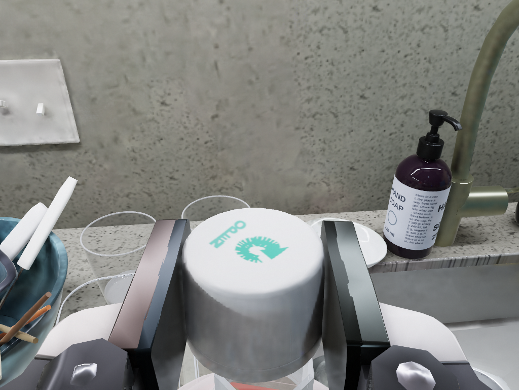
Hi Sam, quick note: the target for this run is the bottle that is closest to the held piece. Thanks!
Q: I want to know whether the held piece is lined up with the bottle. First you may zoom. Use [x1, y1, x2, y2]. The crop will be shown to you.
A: [140, 140, 390, 390]
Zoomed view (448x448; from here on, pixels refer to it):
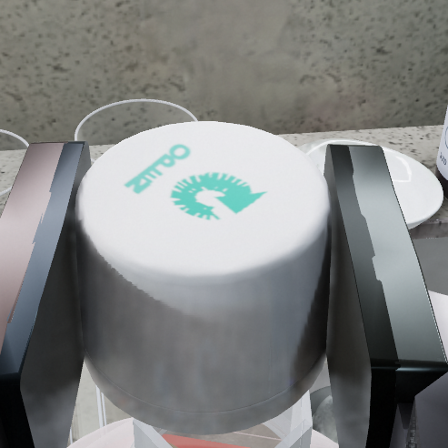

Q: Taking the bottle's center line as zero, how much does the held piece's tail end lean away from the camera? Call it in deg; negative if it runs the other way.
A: 0

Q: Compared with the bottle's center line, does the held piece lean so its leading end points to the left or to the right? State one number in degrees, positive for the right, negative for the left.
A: 1

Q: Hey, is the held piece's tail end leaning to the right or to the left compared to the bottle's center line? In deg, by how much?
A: Left, 1°

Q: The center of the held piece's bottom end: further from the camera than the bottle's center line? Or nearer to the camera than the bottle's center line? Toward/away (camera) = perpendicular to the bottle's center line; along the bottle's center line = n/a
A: Nearer

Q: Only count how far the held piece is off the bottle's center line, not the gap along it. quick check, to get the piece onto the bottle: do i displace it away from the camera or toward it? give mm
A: away from the camera, 2 mm

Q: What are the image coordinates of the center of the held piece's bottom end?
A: (205, 325)

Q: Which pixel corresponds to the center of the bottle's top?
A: (223, 391)

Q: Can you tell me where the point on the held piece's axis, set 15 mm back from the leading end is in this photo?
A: (203, 239)

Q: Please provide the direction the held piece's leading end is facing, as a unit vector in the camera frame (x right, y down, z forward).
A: [0.00, 0.86, 0.52]

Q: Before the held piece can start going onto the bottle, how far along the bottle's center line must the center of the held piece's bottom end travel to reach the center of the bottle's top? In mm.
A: 16 mm

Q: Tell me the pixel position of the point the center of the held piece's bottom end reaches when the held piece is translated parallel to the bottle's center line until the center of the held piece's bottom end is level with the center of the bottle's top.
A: (205, 403)

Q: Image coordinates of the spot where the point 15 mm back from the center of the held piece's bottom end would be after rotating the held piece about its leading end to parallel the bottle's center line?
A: (205, 240)

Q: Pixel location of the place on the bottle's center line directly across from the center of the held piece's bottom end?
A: (225, 313)
